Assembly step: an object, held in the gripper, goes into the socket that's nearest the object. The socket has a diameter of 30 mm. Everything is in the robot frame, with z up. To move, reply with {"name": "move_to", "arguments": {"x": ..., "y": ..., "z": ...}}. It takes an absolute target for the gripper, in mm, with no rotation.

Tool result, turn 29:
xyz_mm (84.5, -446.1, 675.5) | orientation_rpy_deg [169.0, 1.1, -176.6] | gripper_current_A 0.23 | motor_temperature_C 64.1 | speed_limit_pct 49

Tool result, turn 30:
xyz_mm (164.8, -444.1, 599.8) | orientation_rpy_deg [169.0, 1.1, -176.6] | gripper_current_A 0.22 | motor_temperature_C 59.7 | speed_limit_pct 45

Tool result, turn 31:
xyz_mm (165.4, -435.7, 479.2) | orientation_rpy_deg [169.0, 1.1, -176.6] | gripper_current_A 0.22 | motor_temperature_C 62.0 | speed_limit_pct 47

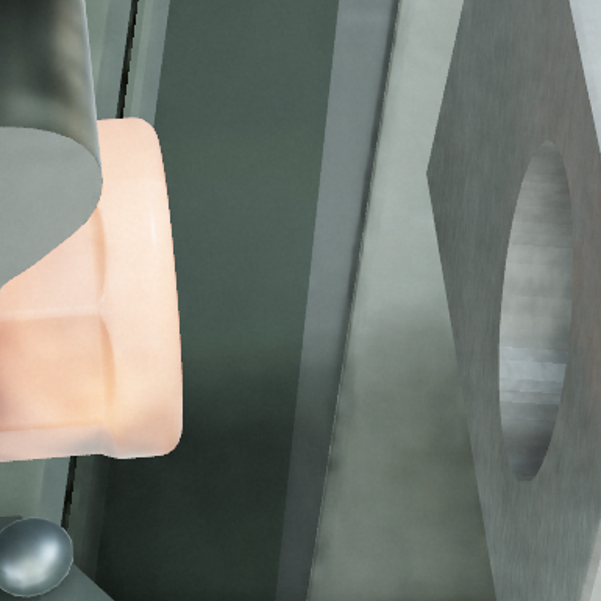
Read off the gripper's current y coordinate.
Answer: -435.7
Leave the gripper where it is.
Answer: {"name": "move_to", "arguments": {"x": 165.4, "y": -435.7, "z": 479.2}}
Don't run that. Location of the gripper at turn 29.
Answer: (84.5, -446.1, 675.5)
